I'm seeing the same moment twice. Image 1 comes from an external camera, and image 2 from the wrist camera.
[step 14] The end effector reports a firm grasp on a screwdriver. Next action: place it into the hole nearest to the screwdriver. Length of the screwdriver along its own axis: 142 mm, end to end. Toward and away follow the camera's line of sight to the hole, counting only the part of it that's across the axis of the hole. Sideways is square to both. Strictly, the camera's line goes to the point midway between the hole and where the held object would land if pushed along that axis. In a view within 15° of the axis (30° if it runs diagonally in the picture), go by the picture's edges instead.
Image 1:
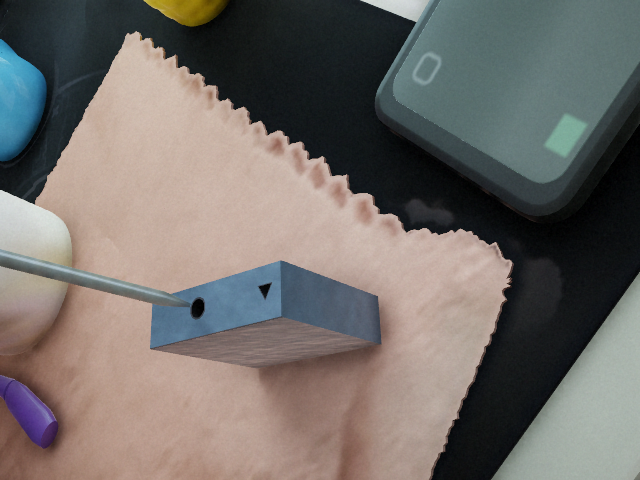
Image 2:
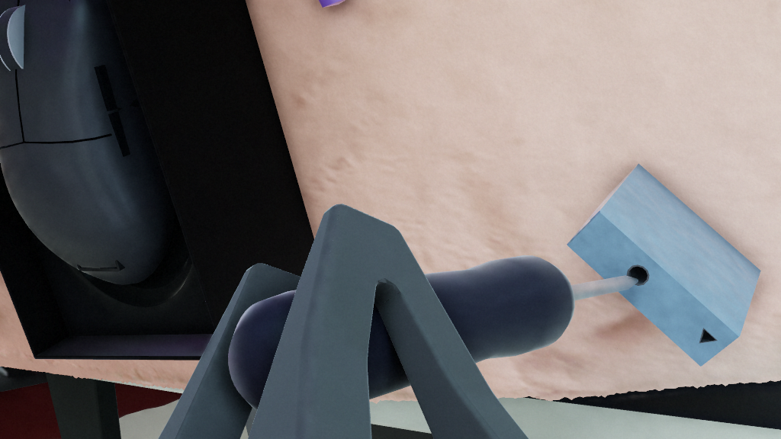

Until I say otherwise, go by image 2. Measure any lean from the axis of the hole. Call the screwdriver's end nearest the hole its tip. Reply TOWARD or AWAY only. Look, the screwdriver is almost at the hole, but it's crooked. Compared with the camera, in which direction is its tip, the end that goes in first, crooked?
AWAY
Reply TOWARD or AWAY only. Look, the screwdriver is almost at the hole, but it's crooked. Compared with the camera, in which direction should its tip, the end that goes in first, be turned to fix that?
TOWARD
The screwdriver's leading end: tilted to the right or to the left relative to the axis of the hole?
Right
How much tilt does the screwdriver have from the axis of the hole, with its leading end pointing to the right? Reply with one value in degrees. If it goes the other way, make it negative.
17
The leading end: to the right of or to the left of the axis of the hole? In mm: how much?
0.4 mm right
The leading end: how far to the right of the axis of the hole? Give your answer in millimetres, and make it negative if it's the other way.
0.4
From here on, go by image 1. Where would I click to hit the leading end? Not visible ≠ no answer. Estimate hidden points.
[189, 305]
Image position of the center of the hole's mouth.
[197, 308]
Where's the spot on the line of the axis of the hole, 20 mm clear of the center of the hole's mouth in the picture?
[139, 293]
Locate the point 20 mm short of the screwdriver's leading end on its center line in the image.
[118, 288]
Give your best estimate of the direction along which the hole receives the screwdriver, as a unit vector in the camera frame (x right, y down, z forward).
[0.61, 0.27, 0.75]
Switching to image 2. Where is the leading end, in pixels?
[636, 280]
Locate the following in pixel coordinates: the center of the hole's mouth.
[637, 275]
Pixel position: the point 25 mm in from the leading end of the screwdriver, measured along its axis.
[596, 289]
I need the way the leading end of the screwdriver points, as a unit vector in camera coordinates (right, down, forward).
[0.63, -0.03, 0.78]
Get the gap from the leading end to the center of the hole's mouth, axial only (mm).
3.3
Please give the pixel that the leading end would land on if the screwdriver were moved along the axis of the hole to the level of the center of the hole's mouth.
[639, 275]
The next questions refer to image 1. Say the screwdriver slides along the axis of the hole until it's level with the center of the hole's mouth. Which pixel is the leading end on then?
[198, 307]
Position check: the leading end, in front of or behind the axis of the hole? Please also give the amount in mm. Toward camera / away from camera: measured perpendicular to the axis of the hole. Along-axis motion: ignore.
0.3 mm in front
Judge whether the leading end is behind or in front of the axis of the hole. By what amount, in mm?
0.3 mm in front
